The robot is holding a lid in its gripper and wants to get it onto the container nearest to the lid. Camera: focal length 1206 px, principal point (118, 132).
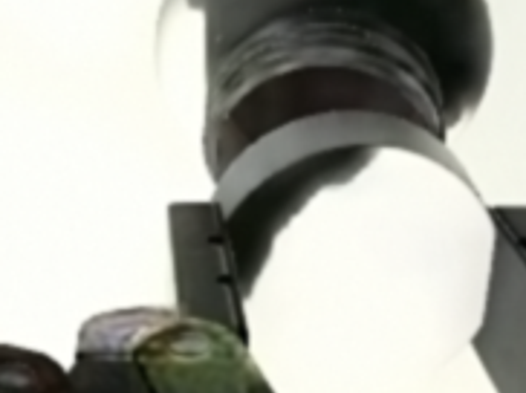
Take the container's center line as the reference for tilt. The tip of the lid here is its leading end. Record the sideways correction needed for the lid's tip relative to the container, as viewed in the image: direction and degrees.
Right, 9°
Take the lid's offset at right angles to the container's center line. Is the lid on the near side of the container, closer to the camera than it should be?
No
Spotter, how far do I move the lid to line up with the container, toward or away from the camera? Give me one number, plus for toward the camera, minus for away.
+4 mm
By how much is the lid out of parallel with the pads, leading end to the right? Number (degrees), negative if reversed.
0
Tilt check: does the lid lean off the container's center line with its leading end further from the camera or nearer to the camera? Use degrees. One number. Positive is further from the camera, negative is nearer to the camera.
12
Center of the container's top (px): (322, 156)
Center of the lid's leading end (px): (340, 239)
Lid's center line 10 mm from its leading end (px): (353, 273)
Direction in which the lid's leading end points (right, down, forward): [-0.01, -0.39, 0.92]
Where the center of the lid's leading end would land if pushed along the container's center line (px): (337, 178)
